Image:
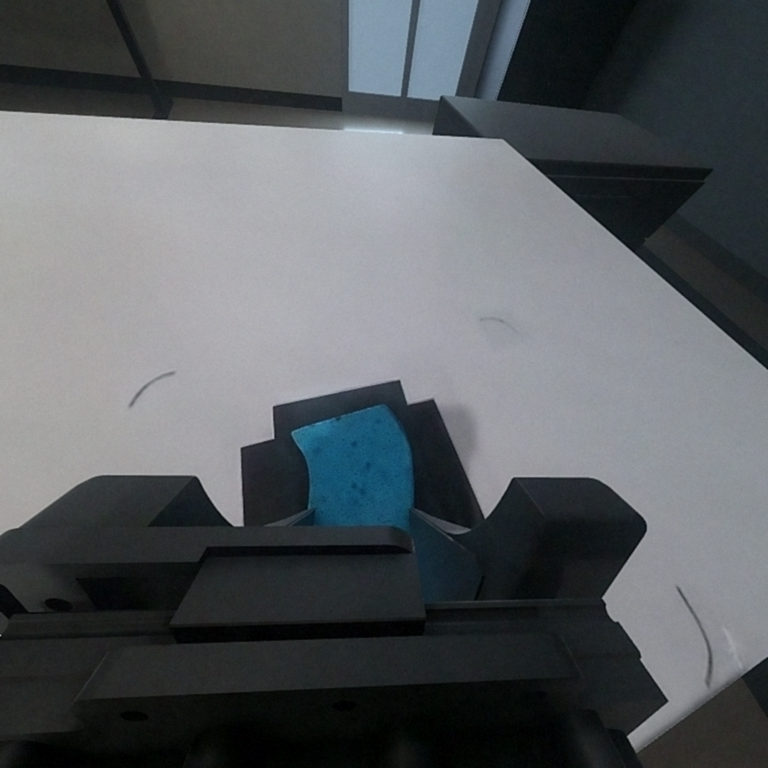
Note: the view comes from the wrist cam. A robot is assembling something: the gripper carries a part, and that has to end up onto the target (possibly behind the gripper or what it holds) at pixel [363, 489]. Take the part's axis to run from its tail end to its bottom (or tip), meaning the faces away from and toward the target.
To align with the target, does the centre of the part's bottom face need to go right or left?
right

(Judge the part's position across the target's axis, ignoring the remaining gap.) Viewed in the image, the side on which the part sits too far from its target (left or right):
Left

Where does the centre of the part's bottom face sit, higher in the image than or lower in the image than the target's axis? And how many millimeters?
10.5 mm lower

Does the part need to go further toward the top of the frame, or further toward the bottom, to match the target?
Further toward the top
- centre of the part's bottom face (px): (360, 505)

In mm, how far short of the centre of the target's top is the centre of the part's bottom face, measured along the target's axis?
Unclear when looking along the axis: probably 0 to 18 mm. A look from the side would help.
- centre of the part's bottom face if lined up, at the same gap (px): (364, 487)
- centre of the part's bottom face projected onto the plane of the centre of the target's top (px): (360, 506)
